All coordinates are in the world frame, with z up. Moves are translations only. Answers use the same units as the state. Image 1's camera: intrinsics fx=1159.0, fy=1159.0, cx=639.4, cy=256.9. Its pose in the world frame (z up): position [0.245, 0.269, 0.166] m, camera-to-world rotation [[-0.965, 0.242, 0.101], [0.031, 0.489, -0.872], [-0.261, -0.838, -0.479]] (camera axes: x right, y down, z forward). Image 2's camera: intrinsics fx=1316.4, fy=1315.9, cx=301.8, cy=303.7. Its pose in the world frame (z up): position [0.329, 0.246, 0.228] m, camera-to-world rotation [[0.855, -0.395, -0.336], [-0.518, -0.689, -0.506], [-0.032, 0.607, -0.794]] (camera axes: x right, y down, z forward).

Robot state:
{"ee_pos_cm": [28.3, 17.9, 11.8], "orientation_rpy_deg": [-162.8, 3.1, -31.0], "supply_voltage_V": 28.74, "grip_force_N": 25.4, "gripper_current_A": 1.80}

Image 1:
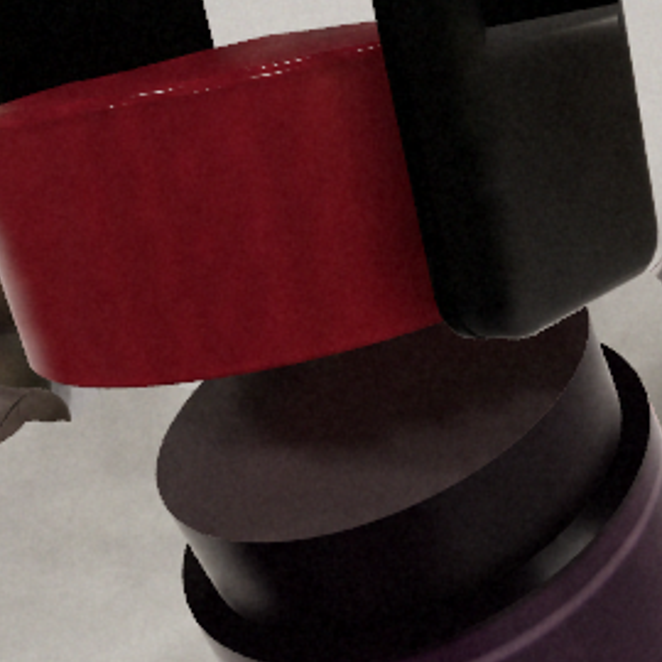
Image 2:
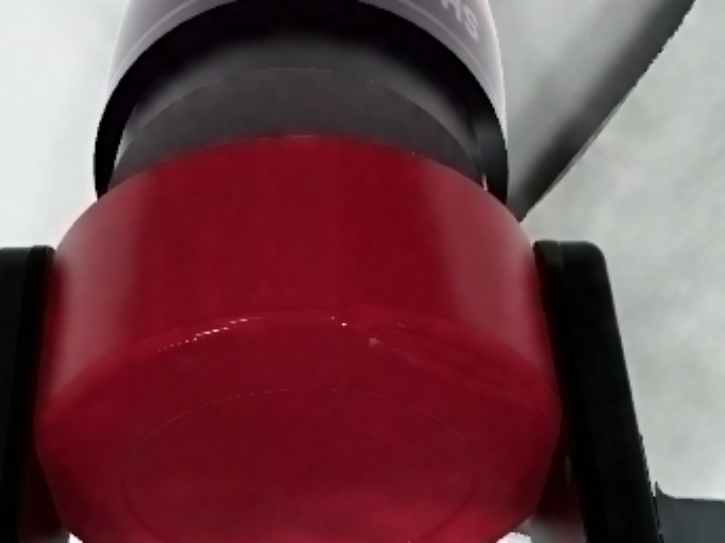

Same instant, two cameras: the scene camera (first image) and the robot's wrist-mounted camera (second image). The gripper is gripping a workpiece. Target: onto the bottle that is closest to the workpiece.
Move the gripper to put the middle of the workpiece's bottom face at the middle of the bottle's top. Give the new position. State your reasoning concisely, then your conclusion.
Now at [28.3, 17.9, 11.8]
Move by [0.0, 0.0, -1.1]
x: 28.3 + 0.0 = 28.3
y: 17.9 + 0.0 = 17.9
z: 11.8 - 1.1 = 10.7
Answer: [28.3, 17.9, 10.7]
